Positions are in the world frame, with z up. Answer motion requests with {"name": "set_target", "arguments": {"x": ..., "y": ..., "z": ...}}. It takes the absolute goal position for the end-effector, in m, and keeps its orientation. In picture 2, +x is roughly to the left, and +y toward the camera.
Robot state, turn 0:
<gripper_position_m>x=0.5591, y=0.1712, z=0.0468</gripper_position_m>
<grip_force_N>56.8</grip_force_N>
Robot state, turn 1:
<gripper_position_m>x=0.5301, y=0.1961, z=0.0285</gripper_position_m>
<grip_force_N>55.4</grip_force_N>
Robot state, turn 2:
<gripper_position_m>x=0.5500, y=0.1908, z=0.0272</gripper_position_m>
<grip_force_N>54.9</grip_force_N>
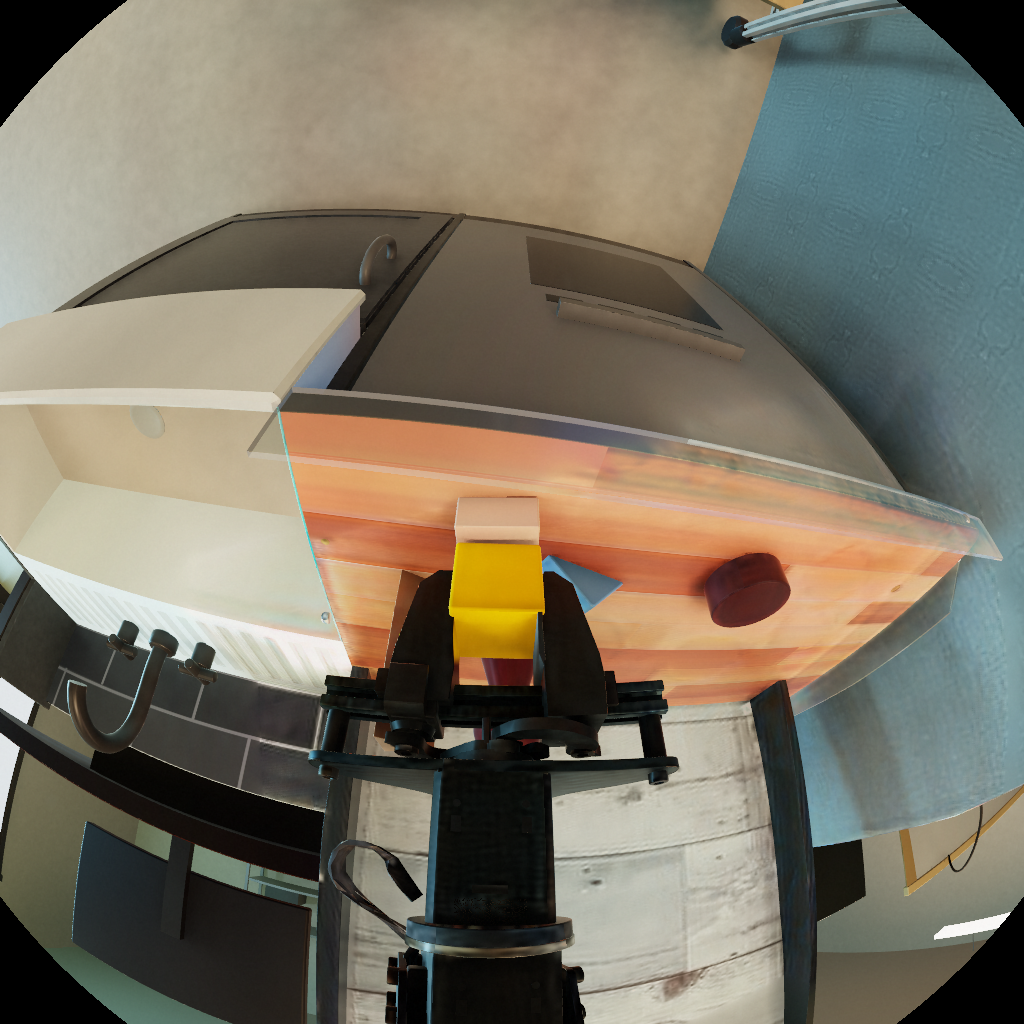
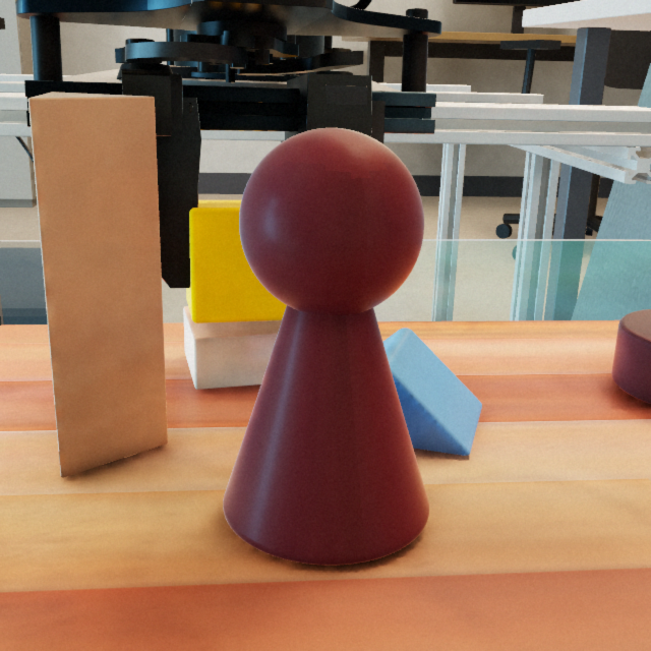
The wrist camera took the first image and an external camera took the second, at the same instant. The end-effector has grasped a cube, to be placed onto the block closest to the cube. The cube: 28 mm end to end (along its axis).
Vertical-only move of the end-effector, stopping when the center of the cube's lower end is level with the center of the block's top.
{"name": "set_target", "arguments": {"x": 0.5500, "y": 0.1908, "z": 0.0236}}
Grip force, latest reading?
54.9 N
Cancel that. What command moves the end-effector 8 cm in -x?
{"name": "set_target", "arguments": {"x": 0.4700, "y": 0.1908, "z": 0.0272}}
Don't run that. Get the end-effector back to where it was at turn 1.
{"name": "set_target", "arguments": {"x": 0.5301, "y": 0.1961, "z": 0.0285}}
